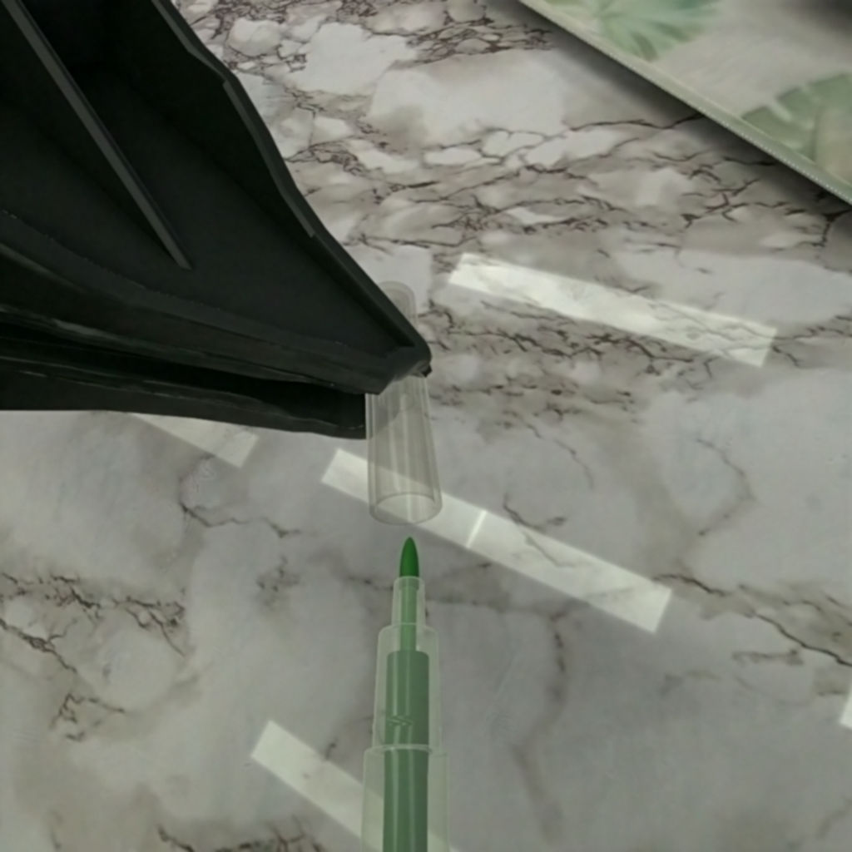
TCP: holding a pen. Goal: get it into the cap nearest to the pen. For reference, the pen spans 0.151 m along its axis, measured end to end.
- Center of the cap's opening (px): (405, 509)
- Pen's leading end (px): (409, 536)
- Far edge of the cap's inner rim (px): (406, 522)
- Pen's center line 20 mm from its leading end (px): (407, 689)
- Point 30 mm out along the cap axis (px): (423, 733)
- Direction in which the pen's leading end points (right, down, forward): [0.00, -0.84, 0.54]
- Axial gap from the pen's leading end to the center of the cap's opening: 5.4 mm
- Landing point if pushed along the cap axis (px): (406, 501)
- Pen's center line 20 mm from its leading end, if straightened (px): (422, 688)
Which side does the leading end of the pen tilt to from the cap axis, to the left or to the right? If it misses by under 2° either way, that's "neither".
Right
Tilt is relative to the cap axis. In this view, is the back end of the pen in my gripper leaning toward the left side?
Yes
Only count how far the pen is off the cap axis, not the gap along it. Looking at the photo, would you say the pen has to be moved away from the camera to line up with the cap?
Yes
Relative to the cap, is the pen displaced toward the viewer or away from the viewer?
Toward the viewer
